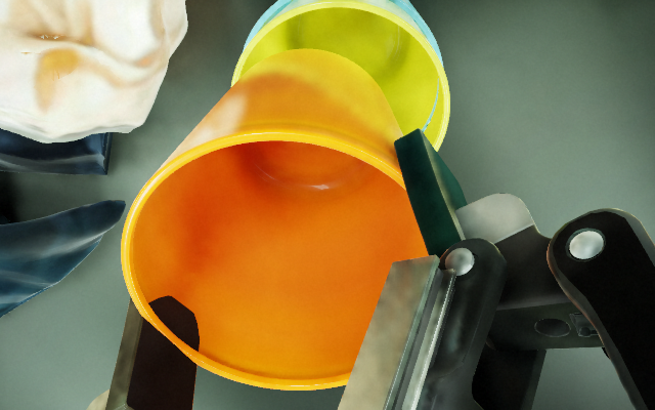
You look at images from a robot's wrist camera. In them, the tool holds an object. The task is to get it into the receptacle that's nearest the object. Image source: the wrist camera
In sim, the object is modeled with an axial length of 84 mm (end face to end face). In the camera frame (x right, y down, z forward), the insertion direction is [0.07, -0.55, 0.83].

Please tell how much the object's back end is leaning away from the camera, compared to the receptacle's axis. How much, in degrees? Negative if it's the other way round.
-1

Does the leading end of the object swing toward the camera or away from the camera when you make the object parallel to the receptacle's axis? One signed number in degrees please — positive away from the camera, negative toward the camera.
-1

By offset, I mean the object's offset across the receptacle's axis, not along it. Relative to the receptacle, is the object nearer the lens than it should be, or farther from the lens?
Farther

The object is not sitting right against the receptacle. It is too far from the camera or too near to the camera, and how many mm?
Too far from the camera, by 3.4 mm.

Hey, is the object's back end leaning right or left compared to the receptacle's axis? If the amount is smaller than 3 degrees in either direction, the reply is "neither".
neither

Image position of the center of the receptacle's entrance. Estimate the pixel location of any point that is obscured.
(338, 112)

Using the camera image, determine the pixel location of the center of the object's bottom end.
(309, 123)

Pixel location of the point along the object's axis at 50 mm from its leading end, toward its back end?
(297, 202)

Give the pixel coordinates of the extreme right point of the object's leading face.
(382, 135)

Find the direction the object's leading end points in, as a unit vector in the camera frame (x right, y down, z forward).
[0.04, -0.55, 0.84]

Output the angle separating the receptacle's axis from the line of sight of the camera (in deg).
25 degrees

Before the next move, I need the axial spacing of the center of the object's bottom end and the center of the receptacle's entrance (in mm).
5.7 mm

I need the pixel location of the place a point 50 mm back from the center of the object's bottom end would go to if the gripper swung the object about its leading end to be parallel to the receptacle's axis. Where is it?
(293, 203)

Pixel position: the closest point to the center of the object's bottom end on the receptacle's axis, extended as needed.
(338, 119)

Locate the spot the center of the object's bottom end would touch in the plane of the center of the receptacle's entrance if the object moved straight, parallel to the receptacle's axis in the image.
(310, 116)
